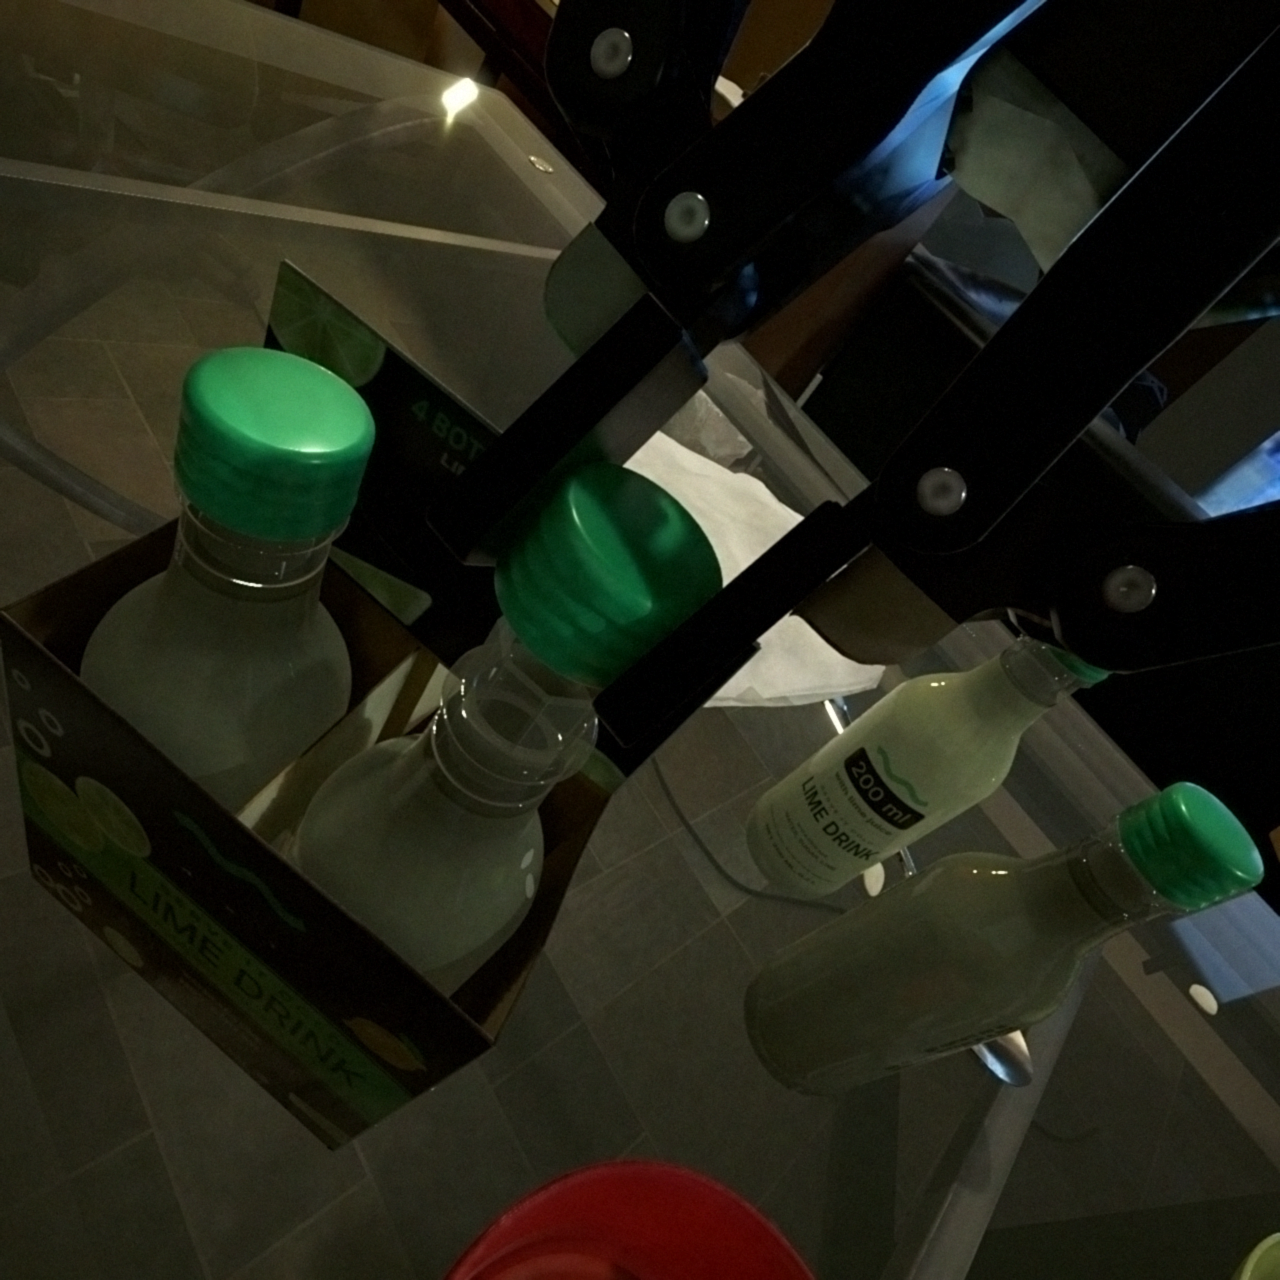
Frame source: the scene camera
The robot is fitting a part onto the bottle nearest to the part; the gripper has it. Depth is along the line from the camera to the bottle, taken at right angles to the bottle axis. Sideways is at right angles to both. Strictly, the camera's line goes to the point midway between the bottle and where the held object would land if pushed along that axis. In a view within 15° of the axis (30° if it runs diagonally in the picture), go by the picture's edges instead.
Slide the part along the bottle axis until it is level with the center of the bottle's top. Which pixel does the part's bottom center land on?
(552, 647)

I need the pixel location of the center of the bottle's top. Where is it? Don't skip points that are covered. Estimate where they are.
(563, 651)

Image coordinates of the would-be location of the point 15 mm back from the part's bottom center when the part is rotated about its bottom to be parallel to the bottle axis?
(627, 536)

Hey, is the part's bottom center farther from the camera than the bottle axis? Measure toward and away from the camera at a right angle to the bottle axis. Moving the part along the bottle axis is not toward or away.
no

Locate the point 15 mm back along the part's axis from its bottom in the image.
(640, 542)

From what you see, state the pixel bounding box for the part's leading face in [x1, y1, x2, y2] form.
[491, 537, 653, 693]

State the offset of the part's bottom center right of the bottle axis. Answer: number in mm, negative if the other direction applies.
-1.5

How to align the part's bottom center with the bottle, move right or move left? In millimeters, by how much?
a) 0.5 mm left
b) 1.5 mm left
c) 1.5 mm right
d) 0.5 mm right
c

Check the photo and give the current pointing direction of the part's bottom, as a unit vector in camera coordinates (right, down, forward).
[-0.58, 0.56, 0.60]

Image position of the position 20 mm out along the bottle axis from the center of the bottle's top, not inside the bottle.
(627, 558)

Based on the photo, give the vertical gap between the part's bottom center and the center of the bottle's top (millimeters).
8.3 mm

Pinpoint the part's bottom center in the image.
(576, 611)

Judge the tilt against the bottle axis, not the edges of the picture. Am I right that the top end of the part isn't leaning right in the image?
No

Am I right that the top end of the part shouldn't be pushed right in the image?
Yes
